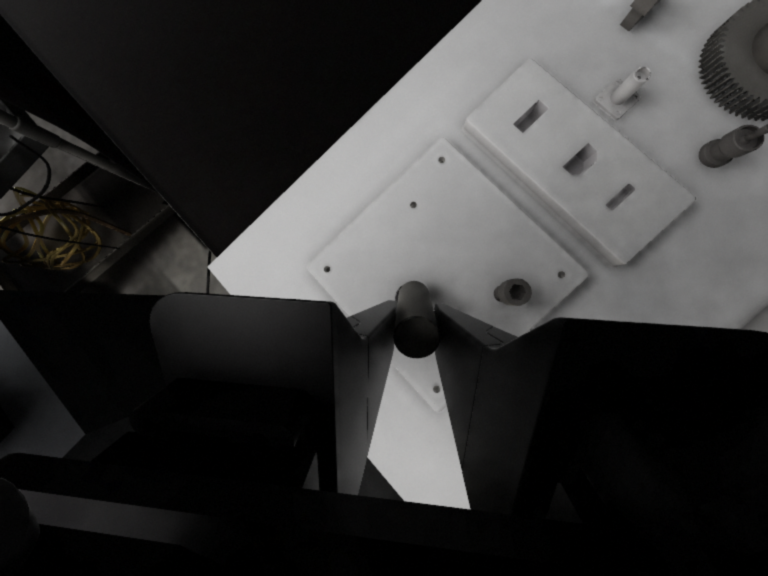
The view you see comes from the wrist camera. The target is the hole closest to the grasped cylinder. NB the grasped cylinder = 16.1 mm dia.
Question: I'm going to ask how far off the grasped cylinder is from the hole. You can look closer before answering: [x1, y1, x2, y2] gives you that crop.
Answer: [360, 220, 490, 350]
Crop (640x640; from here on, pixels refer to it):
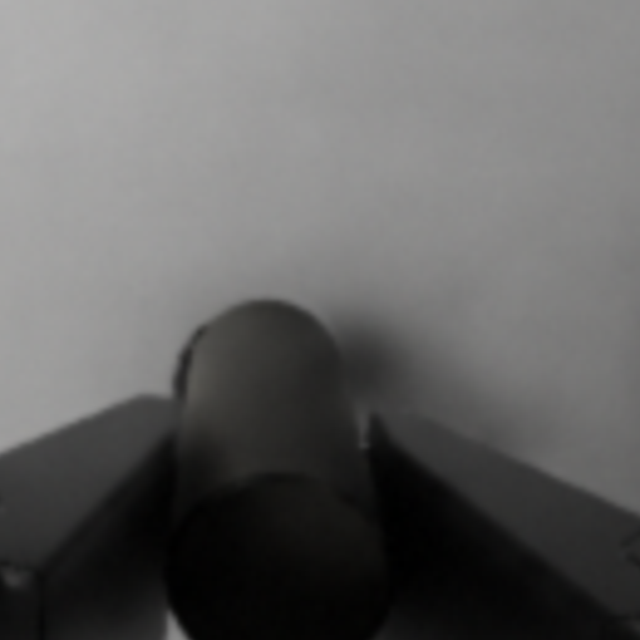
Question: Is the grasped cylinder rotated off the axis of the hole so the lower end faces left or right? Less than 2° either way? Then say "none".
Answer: none
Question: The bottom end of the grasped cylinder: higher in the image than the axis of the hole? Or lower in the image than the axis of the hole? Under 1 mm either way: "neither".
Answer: higher
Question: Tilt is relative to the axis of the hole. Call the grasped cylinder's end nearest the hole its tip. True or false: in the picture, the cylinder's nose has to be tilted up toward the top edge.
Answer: False
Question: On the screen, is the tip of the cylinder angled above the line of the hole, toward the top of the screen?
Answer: Yes
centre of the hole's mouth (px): (250, 385)
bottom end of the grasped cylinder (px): (264, 370)
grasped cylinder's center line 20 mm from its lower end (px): (269, 436)
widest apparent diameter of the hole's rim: 154 px
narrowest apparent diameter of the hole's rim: 151 px
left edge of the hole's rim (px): (174, 386)
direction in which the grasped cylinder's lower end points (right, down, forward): [0.09, -0.27, 0.96]
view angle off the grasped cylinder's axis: 18°
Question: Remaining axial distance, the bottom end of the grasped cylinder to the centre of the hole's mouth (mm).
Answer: Unclear from nearly end-on: about 0 to 13 mm. A look from the side would help.
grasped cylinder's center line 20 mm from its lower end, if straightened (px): (270, 364)
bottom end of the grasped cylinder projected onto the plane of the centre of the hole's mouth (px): (263, 372)
